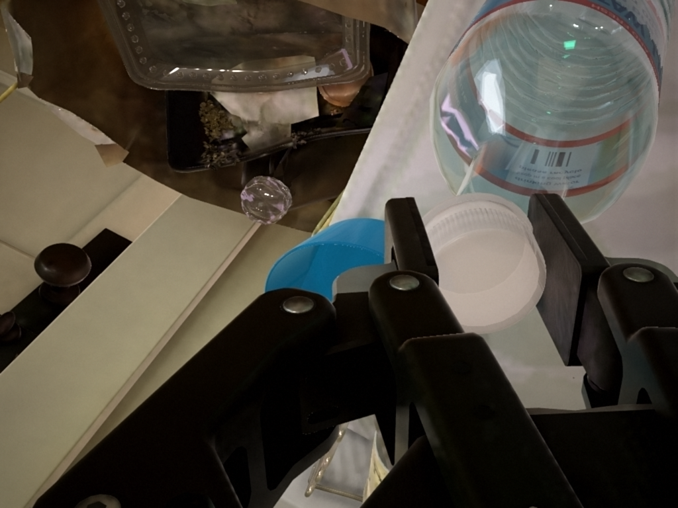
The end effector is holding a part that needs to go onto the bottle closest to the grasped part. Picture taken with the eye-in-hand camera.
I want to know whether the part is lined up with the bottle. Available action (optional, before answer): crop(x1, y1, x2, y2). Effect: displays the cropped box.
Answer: crop(360, 130, 590, 360)
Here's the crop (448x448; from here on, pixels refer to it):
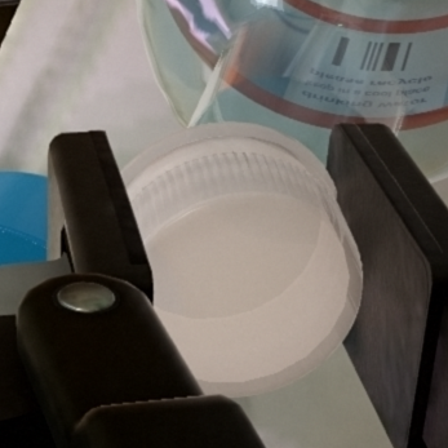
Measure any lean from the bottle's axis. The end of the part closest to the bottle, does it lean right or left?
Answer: It leans left.
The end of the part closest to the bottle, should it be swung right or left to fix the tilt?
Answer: It should be swung right.
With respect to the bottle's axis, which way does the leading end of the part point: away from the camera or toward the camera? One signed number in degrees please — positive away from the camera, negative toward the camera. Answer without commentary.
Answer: 12
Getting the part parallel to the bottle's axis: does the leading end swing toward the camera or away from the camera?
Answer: toward
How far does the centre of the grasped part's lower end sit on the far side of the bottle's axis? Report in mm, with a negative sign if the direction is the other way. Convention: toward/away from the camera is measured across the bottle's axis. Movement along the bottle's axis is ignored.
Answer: 1.1
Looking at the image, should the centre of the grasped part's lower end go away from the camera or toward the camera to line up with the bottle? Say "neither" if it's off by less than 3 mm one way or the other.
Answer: neither
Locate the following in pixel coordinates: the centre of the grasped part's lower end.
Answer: x=216, y=232
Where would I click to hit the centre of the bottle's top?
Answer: x=281, y=165
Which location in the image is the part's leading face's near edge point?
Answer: x=248, y=122
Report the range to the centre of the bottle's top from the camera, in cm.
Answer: 18.4 cm
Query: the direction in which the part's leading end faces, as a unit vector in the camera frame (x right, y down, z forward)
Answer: [-0.02, -0.51, 0.86]
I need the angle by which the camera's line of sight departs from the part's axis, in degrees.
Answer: 32 degrees
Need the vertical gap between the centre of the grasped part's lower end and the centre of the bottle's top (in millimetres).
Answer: 15.6 mm
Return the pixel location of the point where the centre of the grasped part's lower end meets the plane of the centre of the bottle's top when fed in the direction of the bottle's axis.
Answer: x=245, y=159
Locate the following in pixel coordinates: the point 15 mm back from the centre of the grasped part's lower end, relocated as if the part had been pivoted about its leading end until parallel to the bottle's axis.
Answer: x=184, y=311
